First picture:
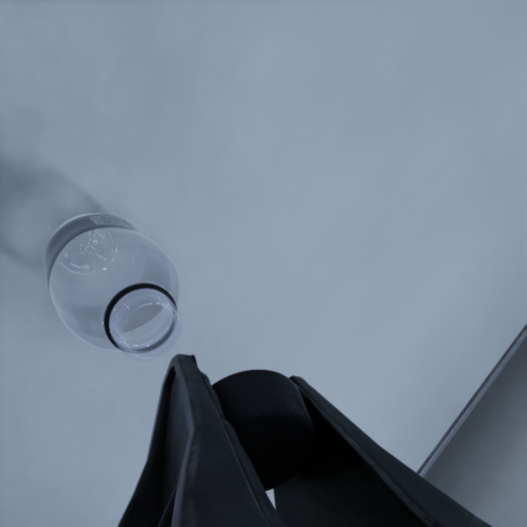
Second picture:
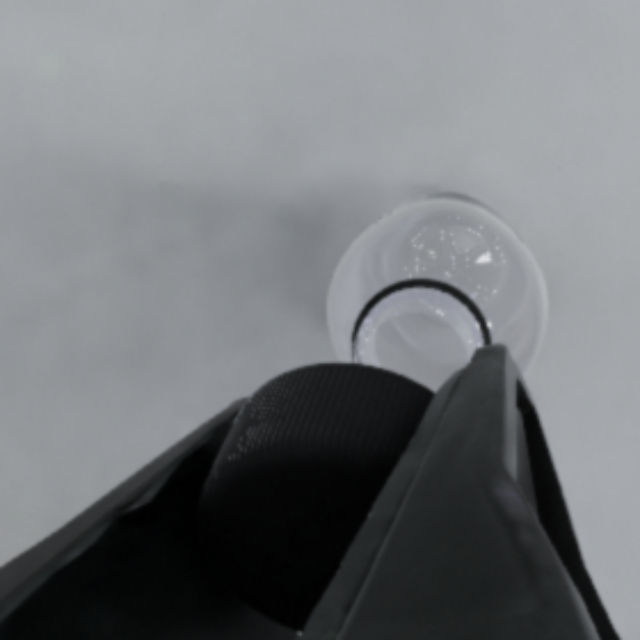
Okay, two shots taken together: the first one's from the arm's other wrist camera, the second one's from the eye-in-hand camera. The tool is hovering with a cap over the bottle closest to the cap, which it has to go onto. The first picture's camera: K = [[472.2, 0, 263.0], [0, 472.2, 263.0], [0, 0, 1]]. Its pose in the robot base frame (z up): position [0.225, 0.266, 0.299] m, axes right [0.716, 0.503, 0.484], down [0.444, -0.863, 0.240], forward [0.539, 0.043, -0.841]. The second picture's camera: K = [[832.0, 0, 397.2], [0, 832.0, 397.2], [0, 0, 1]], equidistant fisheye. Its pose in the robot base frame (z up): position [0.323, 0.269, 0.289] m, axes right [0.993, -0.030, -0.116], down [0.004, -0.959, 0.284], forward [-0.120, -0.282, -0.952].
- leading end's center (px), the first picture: (246, 413)
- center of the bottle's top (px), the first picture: (151, 331)
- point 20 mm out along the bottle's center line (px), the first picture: (167, 351)
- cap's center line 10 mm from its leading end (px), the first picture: (255, 443)
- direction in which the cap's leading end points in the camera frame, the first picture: [-0.26, -0.48, 0.84]
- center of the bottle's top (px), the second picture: (415, 365)
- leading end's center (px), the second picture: (356, 471)
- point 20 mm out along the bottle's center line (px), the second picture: (404, 393)
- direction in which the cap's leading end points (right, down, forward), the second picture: [0.15, -0.58, 0.80]
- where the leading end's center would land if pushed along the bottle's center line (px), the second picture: (416, 334)
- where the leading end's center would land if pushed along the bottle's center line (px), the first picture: (161, 318)
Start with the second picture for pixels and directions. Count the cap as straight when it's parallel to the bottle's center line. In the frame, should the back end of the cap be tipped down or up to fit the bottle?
up
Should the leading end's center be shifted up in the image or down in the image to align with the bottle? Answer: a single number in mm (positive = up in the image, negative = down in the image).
-6.4
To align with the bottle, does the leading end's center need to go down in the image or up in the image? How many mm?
6.4 mm down
